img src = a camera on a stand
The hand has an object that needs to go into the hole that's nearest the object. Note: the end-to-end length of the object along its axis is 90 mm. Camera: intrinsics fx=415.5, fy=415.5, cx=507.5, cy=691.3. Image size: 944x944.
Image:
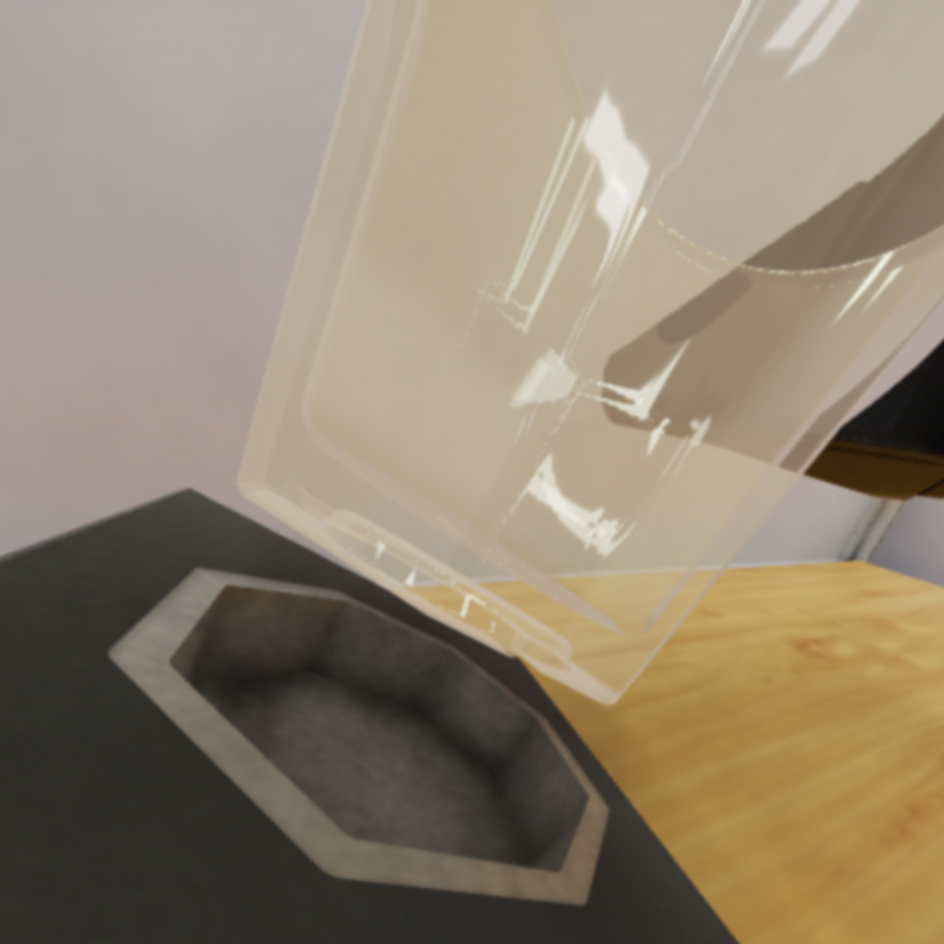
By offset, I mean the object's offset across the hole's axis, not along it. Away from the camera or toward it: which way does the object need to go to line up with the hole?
toward
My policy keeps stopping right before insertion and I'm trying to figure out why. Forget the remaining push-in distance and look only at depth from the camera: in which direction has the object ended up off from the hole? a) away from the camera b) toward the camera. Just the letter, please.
a
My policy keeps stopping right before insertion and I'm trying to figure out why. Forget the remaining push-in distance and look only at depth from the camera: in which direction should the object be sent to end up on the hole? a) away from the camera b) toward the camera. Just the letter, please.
b
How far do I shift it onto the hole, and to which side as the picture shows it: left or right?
4.5 mm to the right
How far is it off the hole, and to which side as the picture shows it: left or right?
4.5 mm to the left
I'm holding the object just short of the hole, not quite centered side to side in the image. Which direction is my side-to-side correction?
Rightward.
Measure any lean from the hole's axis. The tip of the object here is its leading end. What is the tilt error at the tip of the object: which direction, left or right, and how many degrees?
Right, 2°
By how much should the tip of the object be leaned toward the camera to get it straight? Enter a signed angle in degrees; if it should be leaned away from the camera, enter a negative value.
-5°
